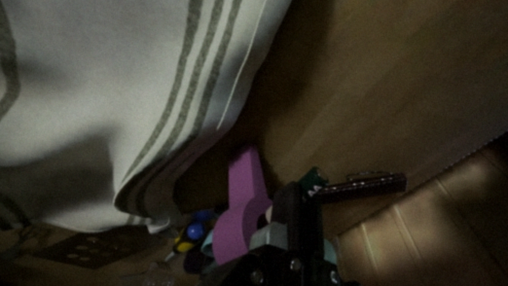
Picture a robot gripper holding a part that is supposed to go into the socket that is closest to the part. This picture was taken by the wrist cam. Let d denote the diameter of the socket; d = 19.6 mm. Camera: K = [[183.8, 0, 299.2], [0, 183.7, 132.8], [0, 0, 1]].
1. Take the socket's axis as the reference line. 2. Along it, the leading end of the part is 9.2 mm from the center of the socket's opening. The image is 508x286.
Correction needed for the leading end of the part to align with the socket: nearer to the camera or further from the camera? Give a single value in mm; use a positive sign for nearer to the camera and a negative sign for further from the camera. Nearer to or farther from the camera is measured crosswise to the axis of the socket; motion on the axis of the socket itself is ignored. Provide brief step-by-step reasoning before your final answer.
Leading end at [272, 219], socket at [266, 227]
Gap along the axis ≈ 9.2 mm
Pushed straight in, it lands at [262, 223]
Its miss has a component of 2.8 px nearer to the camera
Scale that way ≈ 0.95 px/mm
Offset = 2.8 / 0.95 = 2.9 mm
Final answer: -2.9

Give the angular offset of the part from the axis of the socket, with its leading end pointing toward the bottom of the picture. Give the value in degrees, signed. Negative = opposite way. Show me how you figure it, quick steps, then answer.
Leading end at [272, 219]
50 mm back along its center line: [321, 174]
If it were straight, that would be at [334, 193]
The difference has a component of 21.6 px toward the top of the picture
At about 1.69 px/mm, that's 21.6 / 1.69 = 12.8 mm
Its rear end leans asin(12.8 / 50) = 15° that way, so its leading end points toward the bottom of the picture
Final answer: +15
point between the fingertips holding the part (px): [297, 194]
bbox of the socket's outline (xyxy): [256, 213, 275, 242]
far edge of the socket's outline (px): [274, 223]
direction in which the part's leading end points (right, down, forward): [-0.66, 0.69, 0.29]
